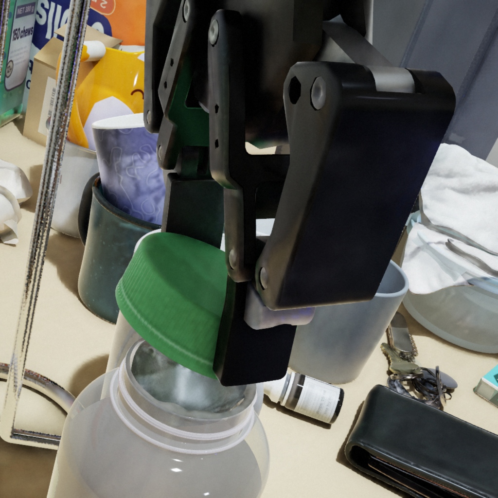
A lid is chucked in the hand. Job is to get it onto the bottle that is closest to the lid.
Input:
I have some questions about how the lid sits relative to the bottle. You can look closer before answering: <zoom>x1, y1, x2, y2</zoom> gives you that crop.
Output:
<zoom>20, 220, 290, 490</zoom>
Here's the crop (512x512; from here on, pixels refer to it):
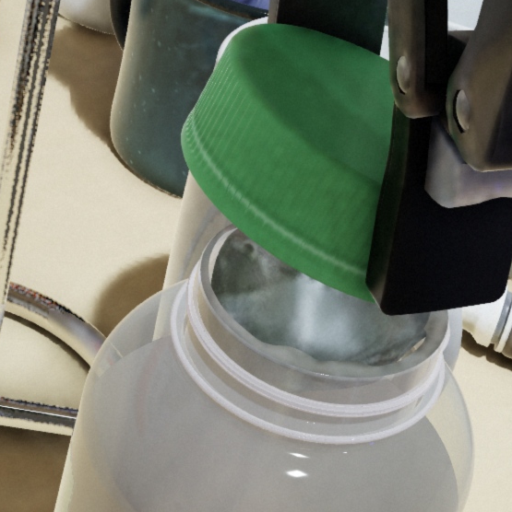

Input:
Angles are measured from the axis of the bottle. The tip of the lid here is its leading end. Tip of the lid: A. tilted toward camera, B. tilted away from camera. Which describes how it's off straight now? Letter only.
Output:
A

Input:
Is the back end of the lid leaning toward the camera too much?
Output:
No

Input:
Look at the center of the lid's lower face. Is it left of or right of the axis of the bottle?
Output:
left

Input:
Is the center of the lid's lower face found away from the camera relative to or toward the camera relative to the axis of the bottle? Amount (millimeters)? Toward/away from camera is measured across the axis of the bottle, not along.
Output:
toward, 7 mm

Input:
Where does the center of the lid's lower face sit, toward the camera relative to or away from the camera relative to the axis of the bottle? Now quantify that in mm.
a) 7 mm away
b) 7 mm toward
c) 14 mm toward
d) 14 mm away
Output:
b

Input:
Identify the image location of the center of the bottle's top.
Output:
[326, 288]

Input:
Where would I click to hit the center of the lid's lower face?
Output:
[332, 201]

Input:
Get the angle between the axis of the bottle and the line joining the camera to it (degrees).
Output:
53 deg

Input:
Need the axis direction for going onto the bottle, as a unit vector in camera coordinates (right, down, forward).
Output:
[-0.29, 0.86, 0.43]

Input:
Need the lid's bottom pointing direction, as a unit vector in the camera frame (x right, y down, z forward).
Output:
[-0.49, 0.82, 0.29]

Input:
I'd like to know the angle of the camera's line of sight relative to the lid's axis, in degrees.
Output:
66 deg

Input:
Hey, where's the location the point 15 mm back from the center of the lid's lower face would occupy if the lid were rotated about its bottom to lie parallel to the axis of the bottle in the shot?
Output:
[354, 130]

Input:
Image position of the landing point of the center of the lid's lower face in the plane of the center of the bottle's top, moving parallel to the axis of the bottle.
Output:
[300, 302]

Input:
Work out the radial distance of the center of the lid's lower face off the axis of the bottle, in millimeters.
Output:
8 mm
